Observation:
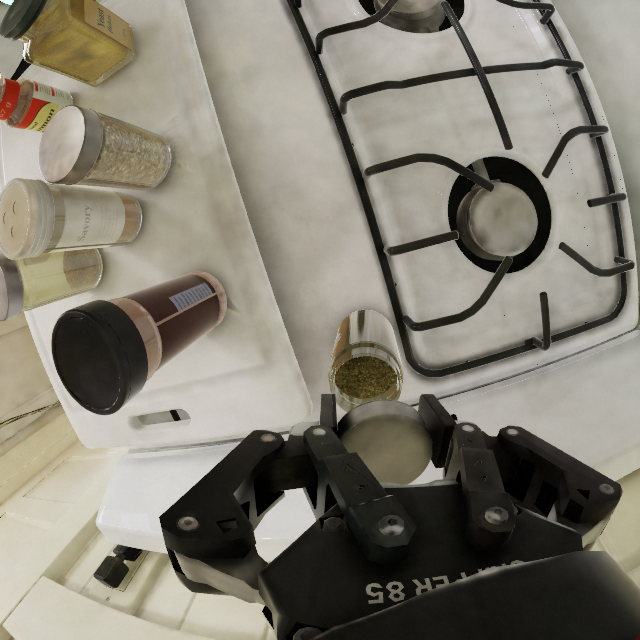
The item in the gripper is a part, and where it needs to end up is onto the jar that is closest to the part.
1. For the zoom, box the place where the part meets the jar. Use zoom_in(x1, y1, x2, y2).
zoom_in(300, 330, 480, 510)
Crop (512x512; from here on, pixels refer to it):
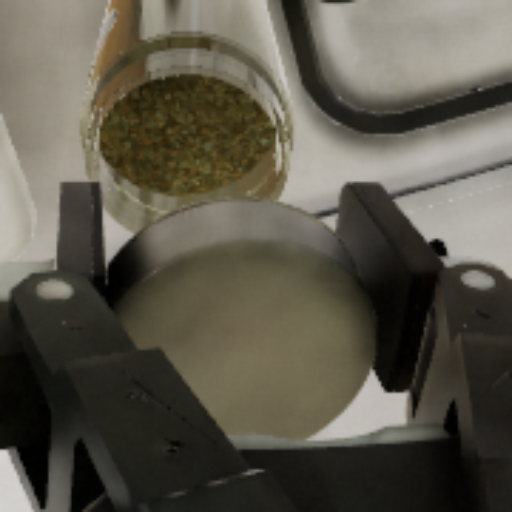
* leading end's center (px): [228, 313]
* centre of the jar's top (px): [187, 161]
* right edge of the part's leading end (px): [360, 300]
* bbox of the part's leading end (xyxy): [91, 194, 359, 414]
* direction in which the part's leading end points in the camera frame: [0.03, -0.24, 0.97]
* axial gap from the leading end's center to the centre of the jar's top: 34 mm
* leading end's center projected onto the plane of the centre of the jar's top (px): [224, 210]
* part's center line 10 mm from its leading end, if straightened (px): [229, 350]

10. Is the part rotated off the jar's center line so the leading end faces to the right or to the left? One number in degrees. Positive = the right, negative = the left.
-6

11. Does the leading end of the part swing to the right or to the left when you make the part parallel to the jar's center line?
right

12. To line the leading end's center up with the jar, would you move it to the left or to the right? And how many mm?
left, 7 mm

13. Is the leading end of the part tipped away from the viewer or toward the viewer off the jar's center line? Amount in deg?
away, 2°

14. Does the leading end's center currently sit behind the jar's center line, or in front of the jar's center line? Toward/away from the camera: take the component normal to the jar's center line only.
behind

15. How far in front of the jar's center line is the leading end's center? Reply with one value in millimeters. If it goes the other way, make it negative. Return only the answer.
-11
